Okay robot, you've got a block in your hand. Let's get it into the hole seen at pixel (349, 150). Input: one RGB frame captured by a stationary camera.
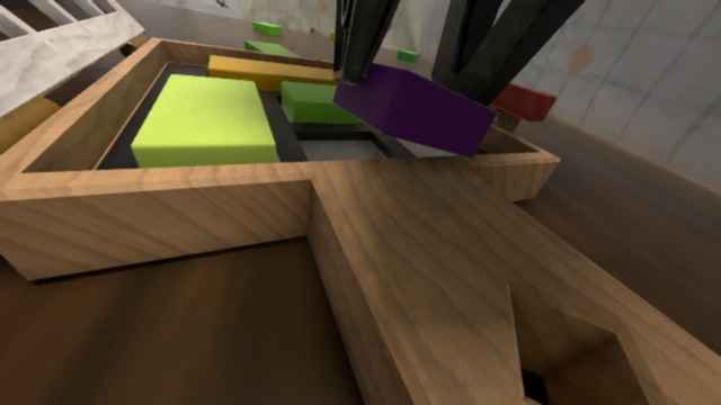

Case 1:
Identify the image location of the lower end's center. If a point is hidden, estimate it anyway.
(399, 129)

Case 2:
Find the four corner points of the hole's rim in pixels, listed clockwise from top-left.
(292, 130), (371, 131), (413, 171), (316, 178)

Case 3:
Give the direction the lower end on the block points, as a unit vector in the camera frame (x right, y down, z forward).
[-0.32, 0.86, 0.40]

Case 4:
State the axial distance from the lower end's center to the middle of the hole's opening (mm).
13.5 mm

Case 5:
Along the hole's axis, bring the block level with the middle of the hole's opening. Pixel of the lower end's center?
(386, 176)

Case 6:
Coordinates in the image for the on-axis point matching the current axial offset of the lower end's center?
(357, 107)

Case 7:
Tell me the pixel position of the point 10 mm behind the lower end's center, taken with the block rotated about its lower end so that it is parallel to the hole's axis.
(411, 87)

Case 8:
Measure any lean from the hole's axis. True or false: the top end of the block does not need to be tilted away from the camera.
True

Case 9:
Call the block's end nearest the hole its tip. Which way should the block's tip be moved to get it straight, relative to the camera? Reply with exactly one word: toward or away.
away

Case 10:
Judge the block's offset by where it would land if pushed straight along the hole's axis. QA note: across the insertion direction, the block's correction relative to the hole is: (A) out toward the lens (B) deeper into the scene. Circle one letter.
B

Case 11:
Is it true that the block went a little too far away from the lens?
No

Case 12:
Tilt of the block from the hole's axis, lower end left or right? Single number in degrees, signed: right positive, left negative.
-7
